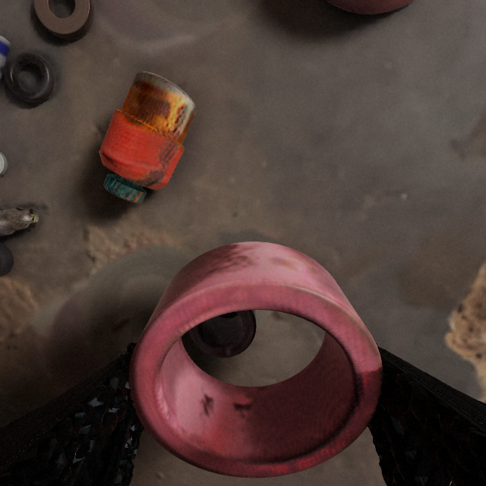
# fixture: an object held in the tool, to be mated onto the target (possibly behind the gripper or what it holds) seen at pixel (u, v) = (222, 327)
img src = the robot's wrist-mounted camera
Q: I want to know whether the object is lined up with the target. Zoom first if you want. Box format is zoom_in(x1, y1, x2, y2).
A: zoom_in(110, 226, 370, 486)
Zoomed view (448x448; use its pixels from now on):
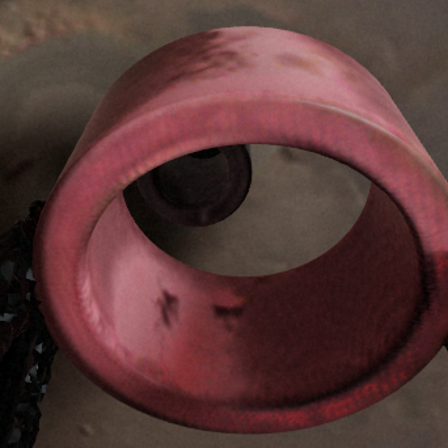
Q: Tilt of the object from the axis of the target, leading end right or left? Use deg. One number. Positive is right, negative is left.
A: -1
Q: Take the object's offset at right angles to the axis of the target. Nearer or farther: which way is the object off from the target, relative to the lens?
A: Nearer
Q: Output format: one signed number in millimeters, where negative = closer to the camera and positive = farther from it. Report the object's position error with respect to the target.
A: -4.5
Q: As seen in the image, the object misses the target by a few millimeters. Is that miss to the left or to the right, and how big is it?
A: To the right, 11.7 mm
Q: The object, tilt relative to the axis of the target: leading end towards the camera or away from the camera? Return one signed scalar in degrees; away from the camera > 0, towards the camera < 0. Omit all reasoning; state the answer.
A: -11
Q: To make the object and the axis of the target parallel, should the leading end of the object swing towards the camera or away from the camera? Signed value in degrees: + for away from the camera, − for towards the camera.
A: 11
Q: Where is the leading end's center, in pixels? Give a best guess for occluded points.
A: (245,178)
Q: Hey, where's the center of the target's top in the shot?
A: (193,174)
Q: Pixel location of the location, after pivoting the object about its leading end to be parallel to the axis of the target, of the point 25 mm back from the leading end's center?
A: (248,246)
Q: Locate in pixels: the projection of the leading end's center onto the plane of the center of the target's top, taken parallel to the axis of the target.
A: (244,160)
